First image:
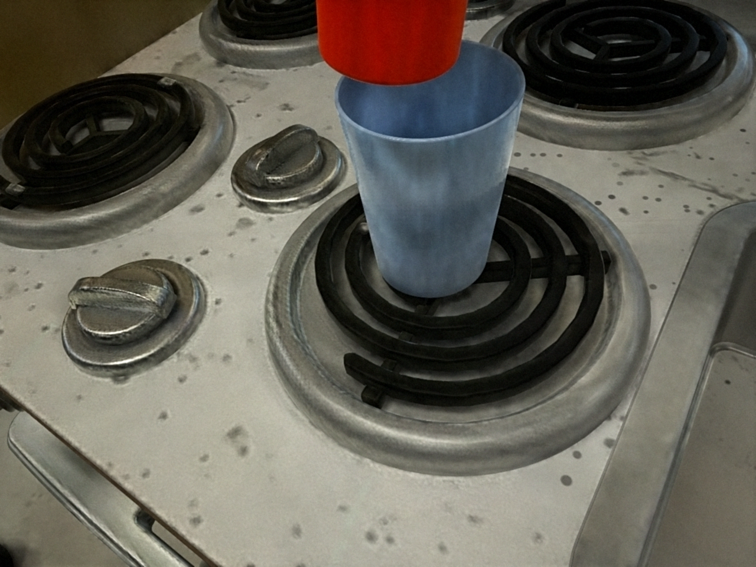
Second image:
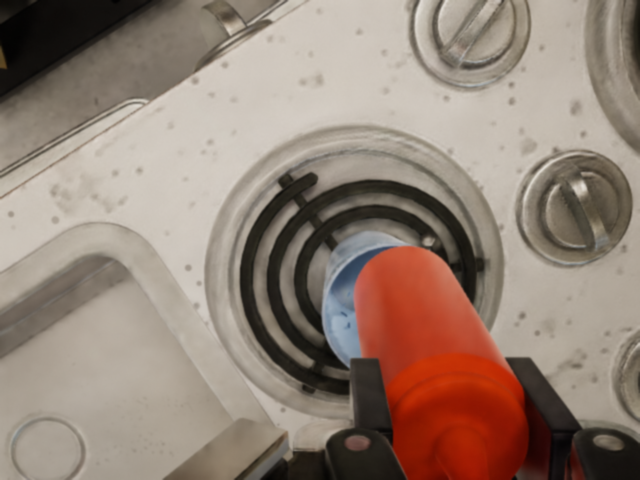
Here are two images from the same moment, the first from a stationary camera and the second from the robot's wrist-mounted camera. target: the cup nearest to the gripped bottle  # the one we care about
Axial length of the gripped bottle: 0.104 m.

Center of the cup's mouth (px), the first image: [428, 84]
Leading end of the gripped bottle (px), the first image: [388, 52]
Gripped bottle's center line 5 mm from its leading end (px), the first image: [389, 31]
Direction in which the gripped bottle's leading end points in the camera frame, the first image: [-0.04, 0.64, 0.76]
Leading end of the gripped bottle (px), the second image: [404, 293]
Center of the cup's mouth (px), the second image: [392, 313]
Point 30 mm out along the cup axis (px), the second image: [409, 337]
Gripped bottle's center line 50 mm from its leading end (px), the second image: [428, 362]
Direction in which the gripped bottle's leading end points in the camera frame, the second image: [-0.01, -0.27, 0.96]
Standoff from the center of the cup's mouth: 10.6 mm
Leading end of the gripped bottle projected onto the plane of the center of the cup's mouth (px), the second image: [398, 287]
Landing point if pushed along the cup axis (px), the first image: [393, 92]
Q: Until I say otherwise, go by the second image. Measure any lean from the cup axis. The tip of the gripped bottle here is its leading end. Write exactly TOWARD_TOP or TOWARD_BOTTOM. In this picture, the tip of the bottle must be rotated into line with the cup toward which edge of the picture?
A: TOWARD_BOTTOM
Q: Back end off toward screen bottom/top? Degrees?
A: Toward screen bottom, 8°
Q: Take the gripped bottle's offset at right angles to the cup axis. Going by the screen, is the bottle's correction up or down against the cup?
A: The correction is down on the screen.
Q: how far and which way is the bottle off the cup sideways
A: 2.1 mm right
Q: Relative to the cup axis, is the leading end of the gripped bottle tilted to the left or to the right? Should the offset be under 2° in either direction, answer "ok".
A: Right
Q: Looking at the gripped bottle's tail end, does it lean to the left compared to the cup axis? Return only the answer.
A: Yes
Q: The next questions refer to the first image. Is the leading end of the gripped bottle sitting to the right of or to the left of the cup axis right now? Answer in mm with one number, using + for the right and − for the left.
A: -9.1
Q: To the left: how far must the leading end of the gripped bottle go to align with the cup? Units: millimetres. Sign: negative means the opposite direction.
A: -9.1
